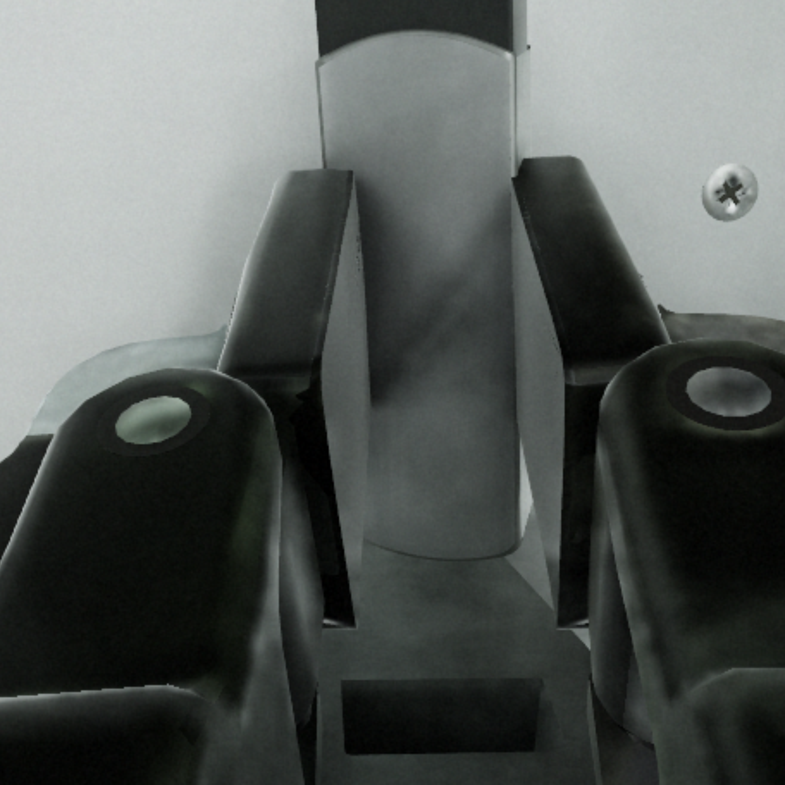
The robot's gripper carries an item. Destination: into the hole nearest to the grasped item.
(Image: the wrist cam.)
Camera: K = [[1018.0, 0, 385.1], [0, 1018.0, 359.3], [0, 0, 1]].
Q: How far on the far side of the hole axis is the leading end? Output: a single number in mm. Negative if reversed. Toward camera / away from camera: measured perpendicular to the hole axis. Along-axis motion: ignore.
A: 22
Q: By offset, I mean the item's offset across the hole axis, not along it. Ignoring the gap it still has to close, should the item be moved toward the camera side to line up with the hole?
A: Yes
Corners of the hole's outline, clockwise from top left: (340, 680), (542, 677), (569, 751), (344, 755)
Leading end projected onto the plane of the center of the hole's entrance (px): (441, 580)
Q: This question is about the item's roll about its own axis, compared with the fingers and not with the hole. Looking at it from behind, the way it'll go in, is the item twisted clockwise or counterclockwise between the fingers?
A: clockwise
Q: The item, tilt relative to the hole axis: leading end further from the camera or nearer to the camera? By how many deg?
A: 4.1° further
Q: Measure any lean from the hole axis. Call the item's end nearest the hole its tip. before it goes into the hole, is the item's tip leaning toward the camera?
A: no
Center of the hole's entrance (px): (449, 713)
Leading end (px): (444, 538)
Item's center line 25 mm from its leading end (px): (434, 309)
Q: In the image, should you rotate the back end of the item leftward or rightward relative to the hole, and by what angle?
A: Rightward, 5.2°
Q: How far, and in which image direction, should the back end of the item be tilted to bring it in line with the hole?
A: 5.2° to the right
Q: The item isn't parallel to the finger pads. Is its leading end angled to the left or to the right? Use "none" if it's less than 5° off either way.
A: none
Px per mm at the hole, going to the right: 11.9
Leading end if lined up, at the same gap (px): (453, 663)
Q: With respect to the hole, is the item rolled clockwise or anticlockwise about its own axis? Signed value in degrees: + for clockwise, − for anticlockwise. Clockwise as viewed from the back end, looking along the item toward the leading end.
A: 19.9
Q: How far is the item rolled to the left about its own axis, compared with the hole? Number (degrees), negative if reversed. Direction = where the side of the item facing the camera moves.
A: 19.9
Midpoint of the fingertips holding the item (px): (432, 261)
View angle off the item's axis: 58.6°
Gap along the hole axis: 5 mm
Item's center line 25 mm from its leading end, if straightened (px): (458, 304)
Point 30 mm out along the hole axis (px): (472, 377)
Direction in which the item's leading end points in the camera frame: [0.06, 0.93, 0.36]
